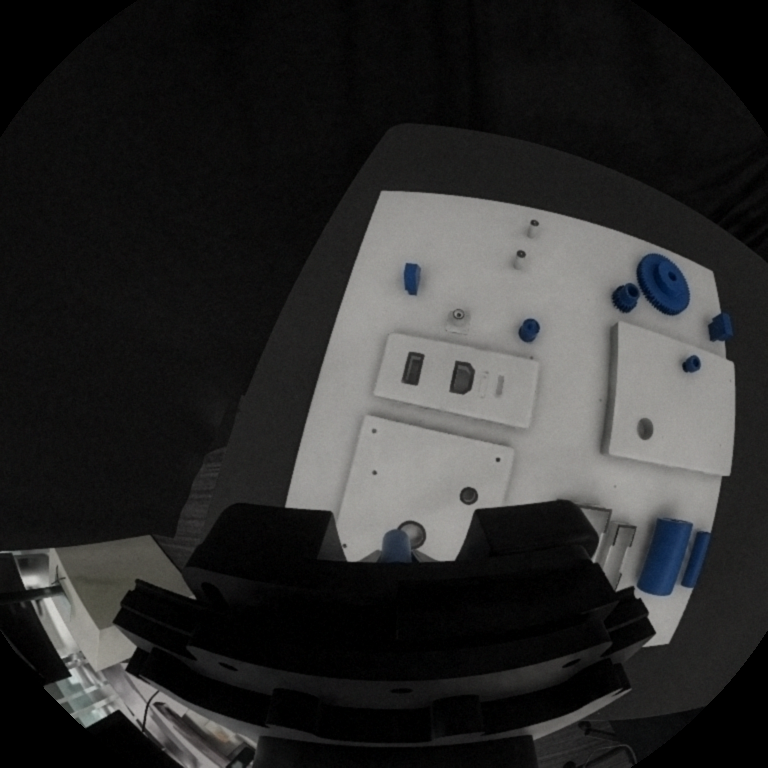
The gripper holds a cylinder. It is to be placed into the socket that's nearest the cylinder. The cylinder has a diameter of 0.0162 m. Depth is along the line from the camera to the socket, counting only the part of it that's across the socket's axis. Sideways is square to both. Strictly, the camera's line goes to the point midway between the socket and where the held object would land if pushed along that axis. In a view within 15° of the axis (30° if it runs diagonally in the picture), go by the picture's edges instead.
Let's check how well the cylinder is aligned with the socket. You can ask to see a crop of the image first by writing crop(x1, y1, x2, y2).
crop(340, 490, 440, 590)
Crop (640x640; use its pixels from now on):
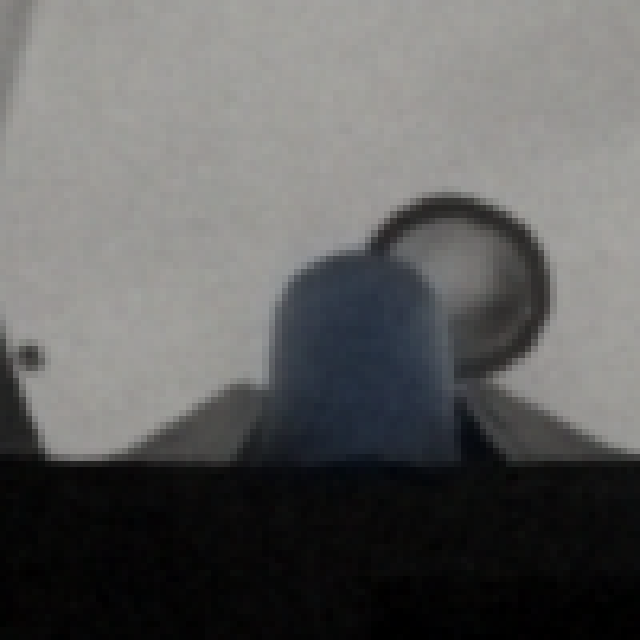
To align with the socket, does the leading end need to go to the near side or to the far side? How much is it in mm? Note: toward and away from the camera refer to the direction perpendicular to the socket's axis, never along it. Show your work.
Leading end at (358, 327), socket at (453, 291)
Gap along the axis ≈ 35.9 mm
Pushed straight in, it lands at (412, 242)
Its miss has a component of 25.0 px to the near side
Scale that way ≈ 8.54 px/mm
Offset = 25.0 / 8.54 = 2.9 mm
Final answer: far side, 2.9 mm
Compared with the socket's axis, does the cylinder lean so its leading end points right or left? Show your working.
Leading end at (358, 327)
30 mm back along its center line: (361, 451)
If it were straight, that would be at (295, 425)
The difference has a component of 69.9 px right
At about 12.53 px/mm, that's 69.9 / 12.53 = 5.6 mm
Its tail end leans asin(5.6 / 30) = 11° that way, so its leading end points left
Final answer: left
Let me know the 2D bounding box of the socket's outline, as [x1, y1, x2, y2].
[376, 218, 531, 363]
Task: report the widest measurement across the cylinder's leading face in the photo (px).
174 px
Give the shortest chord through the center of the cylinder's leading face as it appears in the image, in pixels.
155 px
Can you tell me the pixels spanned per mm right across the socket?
9.0
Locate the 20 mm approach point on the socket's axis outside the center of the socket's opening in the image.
(430, 340)
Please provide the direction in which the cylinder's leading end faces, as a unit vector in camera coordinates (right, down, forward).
[0.03, 0.15, 0.99]
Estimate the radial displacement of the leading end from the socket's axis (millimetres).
7.3 mm
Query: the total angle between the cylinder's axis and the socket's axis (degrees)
11°
